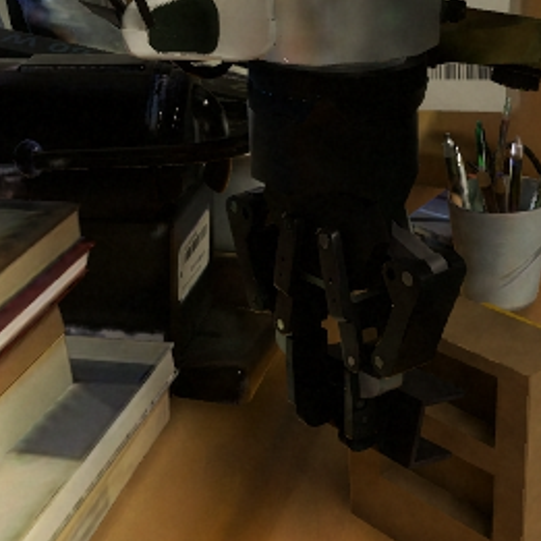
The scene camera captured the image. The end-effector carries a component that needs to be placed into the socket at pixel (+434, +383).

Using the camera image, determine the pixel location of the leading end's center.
(402, 395)
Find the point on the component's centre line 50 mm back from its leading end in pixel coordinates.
(331, 411)
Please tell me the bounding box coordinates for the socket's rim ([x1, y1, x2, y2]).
[376, 323, 497, 449]
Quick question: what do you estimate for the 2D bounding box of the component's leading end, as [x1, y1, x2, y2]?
[344, 337, 466, 458]
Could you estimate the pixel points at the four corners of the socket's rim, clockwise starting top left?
(376, 323), (497, 377), (495, 449), (378, 389)
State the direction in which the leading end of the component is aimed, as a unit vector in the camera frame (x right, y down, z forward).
[0.80, -0.12, 0.59]
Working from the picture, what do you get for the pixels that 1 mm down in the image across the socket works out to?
2.0
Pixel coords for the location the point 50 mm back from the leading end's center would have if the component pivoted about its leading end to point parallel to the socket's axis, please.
(328, 433)
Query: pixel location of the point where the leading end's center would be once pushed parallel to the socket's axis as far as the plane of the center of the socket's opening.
(410, 391)
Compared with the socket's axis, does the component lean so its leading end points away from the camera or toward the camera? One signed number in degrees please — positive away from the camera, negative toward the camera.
10
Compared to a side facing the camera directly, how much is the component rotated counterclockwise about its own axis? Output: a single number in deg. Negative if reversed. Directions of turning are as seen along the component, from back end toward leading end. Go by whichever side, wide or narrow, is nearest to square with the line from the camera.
-31
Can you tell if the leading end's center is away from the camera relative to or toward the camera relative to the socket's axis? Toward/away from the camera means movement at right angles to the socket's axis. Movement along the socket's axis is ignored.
Away
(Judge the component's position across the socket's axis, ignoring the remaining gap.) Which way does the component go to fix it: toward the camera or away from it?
Toward the camera, 20 mm.
